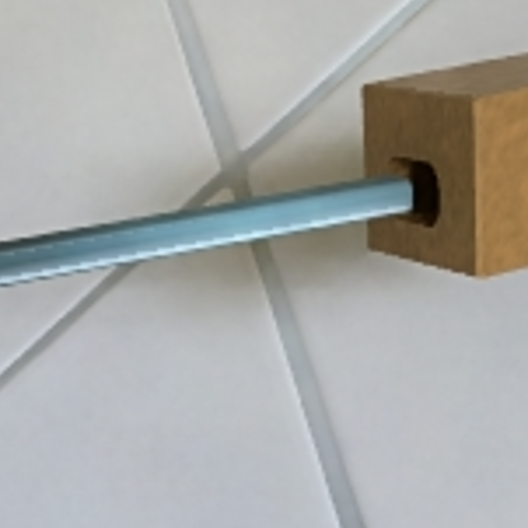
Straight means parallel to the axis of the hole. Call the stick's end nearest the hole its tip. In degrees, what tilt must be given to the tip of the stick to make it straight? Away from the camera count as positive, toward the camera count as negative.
+3°

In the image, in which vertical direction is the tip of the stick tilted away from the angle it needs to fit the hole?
Down

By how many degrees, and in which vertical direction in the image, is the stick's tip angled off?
2° down

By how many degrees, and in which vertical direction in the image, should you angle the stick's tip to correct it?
2° up
